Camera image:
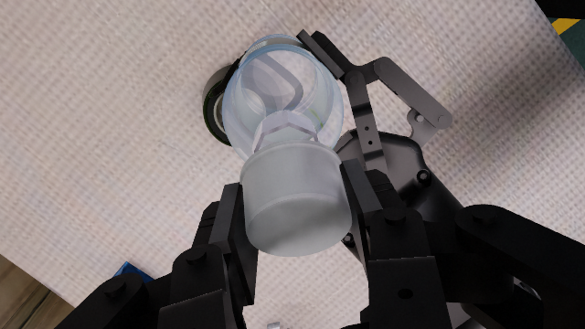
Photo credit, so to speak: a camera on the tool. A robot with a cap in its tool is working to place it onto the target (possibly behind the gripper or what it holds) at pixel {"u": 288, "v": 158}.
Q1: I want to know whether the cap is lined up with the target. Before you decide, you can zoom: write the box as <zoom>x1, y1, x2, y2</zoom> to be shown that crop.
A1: <zoom>170, 70, 370, 270</zoom>
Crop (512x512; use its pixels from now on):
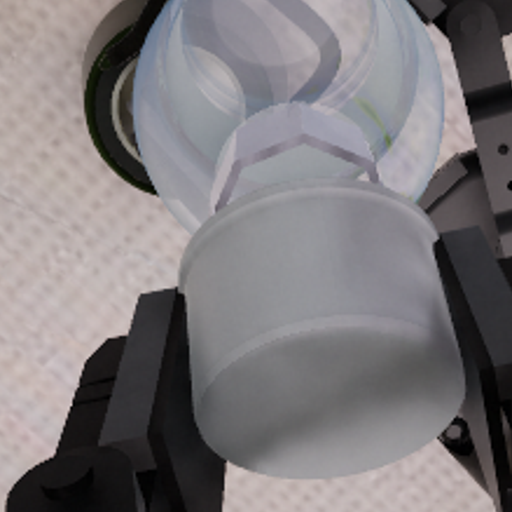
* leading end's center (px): (310, 271)
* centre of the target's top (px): (303, 227)
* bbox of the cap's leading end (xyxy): [177, 175, 441, 351]
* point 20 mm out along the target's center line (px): (309, 282)
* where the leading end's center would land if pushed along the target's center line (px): (306, 230)
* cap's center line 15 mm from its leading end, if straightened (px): (316, 320)

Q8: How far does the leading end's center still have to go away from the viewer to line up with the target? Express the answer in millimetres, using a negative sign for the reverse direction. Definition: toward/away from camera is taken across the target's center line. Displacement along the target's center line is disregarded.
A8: -0.5

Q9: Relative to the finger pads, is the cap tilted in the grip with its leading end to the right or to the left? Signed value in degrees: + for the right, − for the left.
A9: 0

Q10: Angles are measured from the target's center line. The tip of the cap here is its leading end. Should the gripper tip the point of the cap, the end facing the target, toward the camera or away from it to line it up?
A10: Away from it

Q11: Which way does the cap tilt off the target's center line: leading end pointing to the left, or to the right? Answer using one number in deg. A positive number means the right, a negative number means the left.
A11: -2

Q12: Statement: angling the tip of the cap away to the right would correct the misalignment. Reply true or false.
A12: true
